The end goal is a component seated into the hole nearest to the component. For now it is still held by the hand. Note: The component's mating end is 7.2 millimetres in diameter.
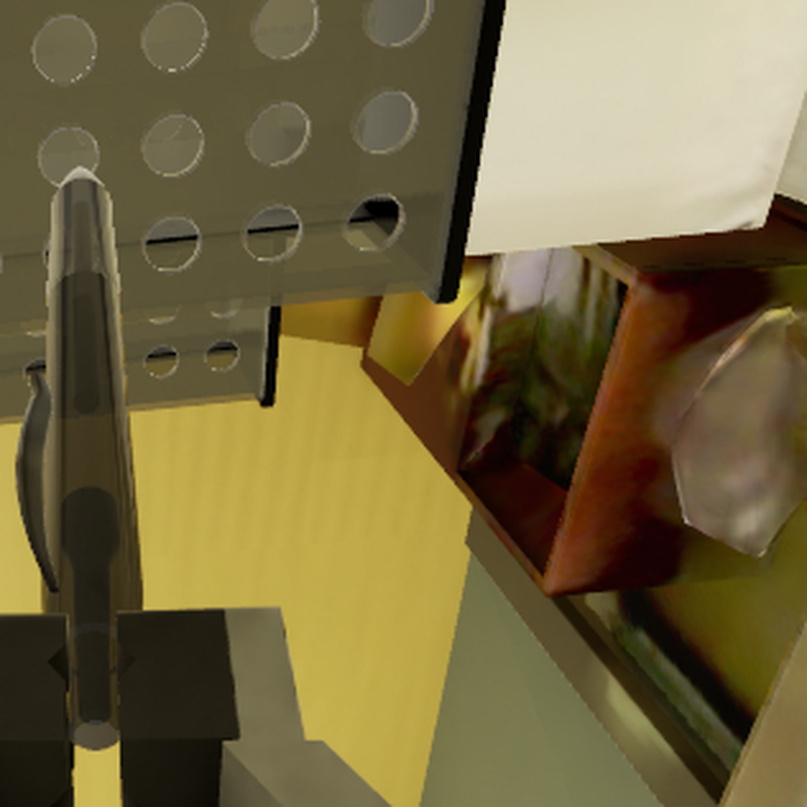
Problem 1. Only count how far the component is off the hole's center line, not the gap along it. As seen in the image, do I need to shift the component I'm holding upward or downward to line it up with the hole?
downward
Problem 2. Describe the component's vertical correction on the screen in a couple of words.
Move it down
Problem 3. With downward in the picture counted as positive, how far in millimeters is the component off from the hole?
-1 mm
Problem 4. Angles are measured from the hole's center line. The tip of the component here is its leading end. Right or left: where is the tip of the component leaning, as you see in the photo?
right
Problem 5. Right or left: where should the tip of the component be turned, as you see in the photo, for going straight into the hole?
left
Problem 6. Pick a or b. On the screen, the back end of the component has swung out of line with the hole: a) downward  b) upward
a
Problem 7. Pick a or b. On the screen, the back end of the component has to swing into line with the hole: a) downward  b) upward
b
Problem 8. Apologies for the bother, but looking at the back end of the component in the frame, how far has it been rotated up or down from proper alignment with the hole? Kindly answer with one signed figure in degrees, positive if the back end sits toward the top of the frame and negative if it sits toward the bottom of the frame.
-5.0°
